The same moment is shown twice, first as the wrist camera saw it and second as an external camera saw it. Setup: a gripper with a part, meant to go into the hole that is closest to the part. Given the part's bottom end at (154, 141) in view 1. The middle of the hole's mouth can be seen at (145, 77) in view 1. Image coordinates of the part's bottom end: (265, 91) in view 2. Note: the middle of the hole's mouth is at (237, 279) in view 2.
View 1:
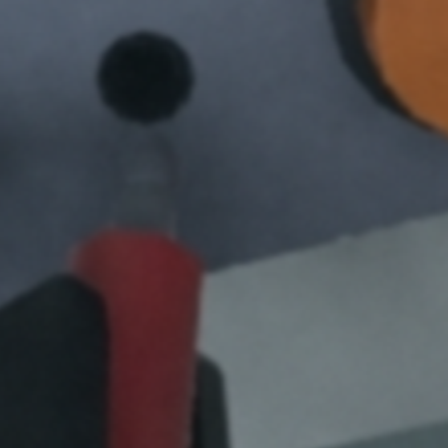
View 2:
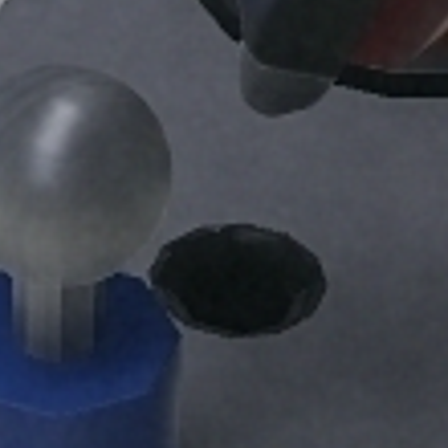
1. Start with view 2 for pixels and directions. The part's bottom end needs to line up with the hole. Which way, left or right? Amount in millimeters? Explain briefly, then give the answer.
Leading end at (265, 91), hole at (237, 279)
Gap along the axis ≈ 19.3 mm
Pushed straight in, it lands at (254, 271)
Its miss has a component of 16.5 px right
Scale that way ≈ 11.64 px/mm
Offset = 16.5 / 11.64 = 1.4 mm
=> left, 1.4 mm

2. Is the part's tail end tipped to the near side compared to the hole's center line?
yes

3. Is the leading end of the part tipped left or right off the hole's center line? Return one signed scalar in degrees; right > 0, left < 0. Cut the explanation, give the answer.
-19

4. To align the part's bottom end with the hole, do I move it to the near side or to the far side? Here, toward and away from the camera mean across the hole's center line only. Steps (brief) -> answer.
View 2: leading end at (265, 91), hole at (237, 279)
View 1: leading end at (154, 141), hole at (145, 77)
Let g be the gap along the axis, d the offset away from view 2's camera, and s the offset to the right in view 2
s ≈ 1.4 mm
In view 2 it looks 15.5 mm out along the axis: 0.77 g + 0.64 d = 15.5
In view 1 it looks 8.2 mm out along the axis: 0.4 g - 0.54 d + 0.74 s = 8.2
Solving: g = 19.3 mm, d = 1.0 mm
=> near side
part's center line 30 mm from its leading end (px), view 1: (123, 368)
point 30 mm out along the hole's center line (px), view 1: (139, 177)
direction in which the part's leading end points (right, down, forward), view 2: [-0.34, 0.48, 0.81]
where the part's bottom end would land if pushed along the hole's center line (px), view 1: (156, 81)

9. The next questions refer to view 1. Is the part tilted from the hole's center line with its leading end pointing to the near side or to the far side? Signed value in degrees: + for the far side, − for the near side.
-28

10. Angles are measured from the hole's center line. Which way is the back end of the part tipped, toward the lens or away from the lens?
Away from the lens
